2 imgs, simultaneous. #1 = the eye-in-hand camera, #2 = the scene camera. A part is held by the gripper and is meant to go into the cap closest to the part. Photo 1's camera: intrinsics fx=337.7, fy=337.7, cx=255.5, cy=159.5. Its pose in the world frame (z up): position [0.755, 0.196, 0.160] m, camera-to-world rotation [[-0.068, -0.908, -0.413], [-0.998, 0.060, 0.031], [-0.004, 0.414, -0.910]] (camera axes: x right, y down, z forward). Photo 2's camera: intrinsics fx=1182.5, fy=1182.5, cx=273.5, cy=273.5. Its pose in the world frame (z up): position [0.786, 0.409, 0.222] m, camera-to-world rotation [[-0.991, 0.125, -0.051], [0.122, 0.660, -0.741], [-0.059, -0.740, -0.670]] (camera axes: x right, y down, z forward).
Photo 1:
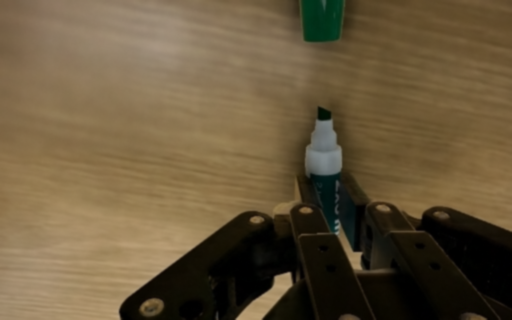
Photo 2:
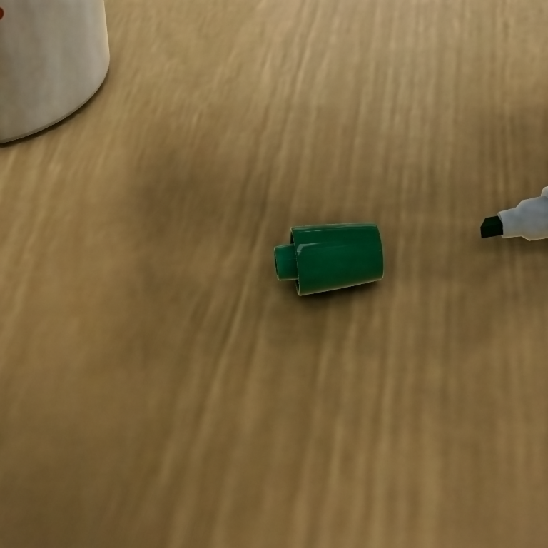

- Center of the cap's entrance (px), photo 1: (321, 39)
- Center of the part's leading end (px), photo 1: (322, 106)
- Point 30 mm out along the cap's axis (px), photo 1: (320, 109)
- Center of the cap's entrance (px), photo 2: (378, 251)
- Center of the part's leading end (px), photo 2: (479, 230)
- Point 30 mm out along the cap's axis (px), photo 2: (486, 237)
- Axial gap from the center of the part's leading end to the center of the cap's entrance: 0.0279 m
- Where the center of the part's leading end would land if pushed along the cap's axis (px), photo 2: (378, 243)
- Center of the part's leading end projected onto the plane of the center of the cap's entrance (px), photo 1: (323, 40)

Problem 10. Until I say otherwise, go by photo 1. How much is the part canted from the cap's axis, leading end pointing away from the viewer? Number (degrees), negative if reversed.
5.5

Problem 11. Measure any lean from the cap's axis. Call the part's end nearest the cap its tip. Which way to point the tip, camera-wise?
Toward the camera.

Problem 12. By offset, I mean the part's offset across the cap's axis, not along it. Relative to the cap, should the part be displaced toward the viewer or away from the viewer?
Away from the viewer

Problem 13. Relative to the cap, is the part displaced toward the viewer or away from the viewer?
Toward the viewer

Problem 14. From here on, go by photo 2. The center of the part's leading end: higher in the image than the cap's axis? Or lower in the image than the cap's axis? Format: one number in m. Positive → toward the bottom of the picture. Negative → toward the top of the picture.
-0.0021

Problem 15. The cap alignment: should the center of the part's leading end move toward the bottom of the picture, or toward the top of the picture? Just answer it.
Down
